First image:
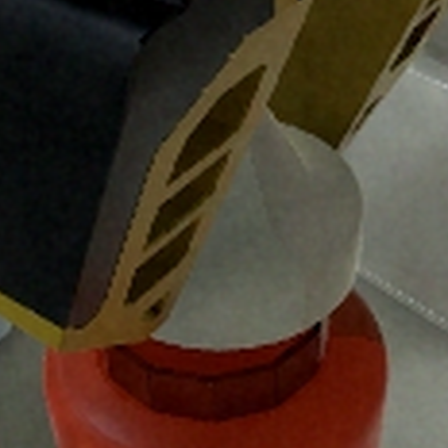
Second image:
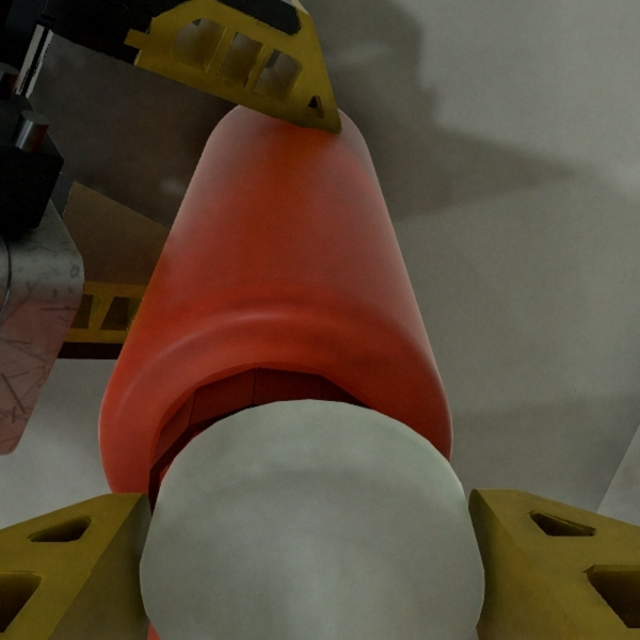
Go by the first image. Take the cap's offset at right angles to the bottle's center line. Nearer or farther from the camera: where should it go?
nearer
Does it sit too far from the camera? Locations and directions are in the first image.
Yes.
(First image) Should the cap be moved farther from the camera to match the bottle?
No
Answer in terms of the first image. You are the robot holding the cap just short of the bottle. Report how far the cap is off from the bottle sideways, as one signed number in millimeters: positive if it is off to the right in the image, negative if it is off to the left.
+2.0 mm
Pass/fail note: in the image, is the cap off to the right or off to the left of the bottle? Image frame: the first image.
Off to the right
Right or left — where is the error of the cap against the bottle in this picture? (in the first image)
Right
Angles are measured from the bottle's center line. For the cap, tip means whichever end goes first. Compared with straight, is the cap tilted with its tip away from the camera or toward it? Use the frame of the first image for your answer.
It's tilted with its tip away from the camera.
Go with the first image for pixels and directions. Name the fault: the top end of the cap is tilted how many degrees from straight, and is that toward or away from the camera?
2 degrees toward the camera
